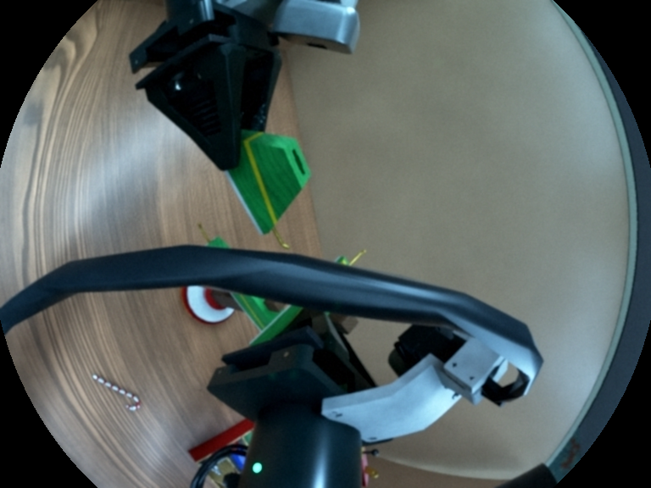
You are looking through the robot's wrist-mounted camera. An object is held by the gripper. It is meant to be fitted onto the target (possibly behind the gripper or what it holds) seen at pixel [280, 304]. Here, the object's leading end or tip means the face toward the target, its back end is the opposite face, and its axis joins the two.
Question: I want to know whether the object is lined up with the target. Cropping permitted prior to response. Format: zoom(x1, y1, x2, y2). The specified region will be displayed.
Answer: zoom(190, 230, 380, 420)
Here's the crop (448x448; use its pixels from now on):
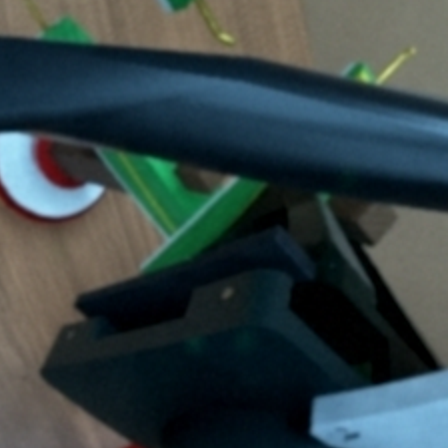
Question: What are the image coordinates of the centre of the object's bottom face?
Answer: (271, 182)
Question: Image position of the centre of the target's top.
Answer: (214, 175)
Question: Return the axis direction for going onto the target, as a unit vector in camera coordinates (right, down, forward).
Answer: [-0.78, 0.10, 0.62]
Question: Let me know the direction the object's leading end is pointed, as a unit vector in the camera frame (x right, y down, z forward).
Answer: [-0.55, 0.06, 0.84]
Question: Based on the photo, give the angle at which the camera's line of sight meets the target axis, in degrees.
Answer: 40.5
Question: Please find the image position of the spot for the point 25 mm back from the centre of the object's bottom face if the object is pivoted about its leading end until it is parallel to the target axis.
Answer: (318, 187)
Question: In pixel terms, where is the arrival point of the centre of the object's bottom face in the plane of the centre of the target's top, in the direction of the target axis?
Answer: (218, 175)
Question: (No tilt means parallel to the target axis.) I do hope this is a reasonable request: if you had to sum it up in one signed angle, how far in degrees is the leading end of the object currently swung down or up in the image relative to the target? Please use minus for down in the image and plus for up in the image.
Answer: +7.0°
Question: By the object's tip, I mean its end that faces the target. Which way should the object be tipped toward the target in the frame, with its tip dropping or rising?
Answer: dropping
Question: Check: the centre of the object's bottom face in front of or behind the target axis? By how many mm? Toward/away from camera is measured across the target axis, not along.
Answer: 2 mm behind
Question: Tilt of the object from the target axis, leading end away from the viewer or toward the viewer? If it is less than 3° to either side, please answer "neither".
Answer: Away
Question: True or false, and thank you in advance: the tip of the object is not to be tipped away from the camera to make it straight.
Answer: True
